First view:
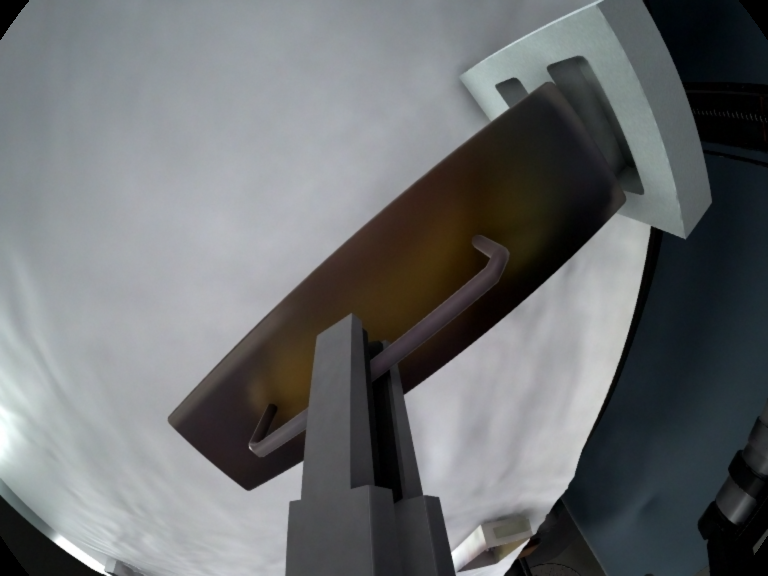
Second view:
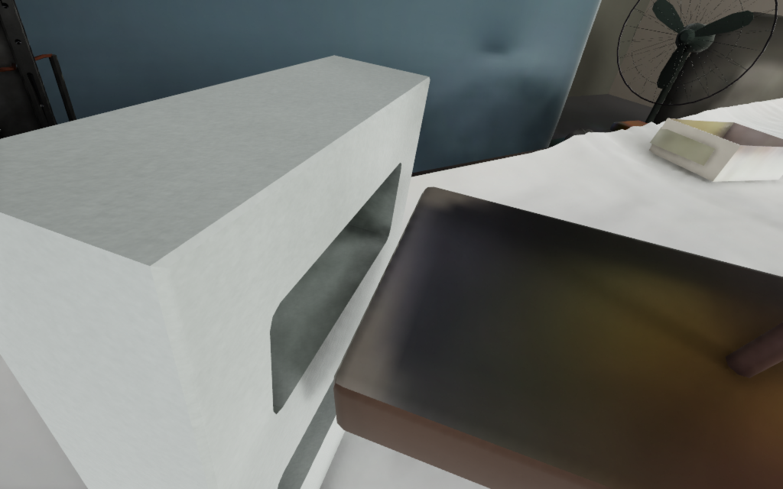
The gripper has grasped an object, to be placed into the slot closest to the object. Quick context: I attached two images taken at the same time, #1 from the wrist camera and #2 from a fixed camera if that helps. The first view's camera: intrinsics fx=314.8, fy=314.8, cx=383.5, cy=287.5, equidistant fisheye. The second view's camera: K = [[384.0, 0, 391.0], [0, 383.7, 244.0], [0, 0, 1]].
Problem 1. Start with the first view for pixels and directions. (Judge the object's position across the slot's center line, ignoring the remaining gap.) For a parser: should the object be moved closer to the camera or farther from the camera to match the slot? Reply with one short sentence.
It should be moved closer to the camera.
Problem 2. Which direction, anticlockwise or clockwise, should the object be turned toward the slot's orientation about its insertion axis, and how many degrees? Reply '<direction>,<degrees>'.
clockwise,12
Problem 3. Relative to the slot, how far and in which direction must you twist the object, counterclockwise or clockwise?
Twist it 12° clockwise.
